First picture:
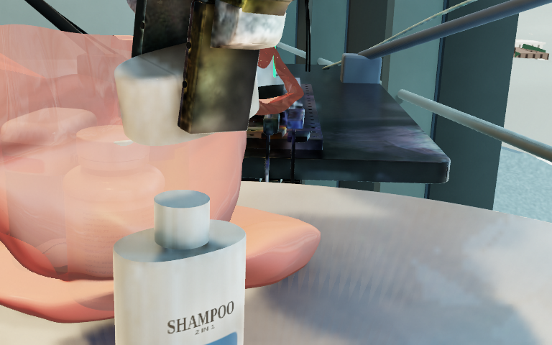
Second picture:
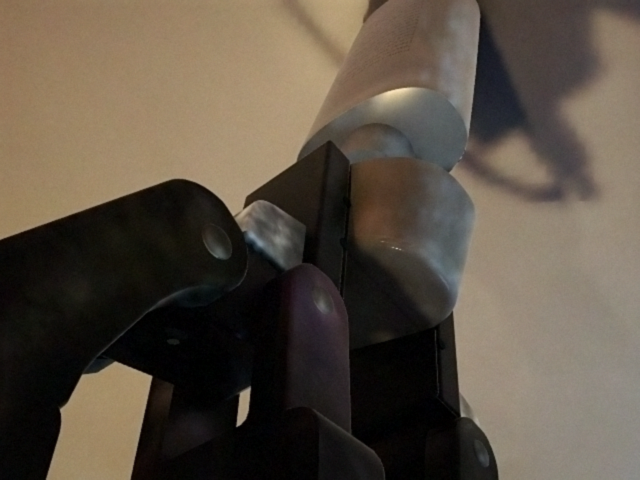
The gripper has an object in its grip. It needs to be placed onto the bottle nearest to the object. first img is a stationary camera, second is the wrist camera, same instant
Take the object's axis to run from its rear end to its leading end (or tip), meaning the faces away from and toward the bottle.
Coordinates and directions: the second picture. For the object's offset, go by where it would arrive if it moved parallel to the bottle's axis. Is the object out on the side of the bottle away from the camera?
No
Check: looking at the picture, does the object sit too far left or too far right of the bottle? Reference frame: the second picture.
Too far right
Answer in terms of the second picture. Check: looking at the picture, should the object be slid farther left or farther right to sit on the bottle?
Farther left
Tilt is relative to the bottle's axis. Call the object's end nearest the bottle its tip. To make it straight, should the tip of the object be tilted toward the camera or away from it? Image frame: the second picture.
The tip should be tilted 13° away from the camera.
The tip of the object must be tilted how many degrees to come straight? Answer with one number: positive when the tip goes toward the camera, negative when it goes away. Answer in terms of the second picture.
-13°
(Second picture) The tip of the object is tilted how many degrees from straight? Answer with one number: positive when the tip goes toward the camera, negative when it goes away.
+13°
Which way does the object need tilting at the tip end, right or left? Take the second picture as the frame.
Left
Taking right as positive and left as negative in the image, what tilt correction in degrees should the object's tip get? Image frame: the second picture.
-3°
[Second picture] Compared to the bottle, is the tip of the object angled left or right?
Right.
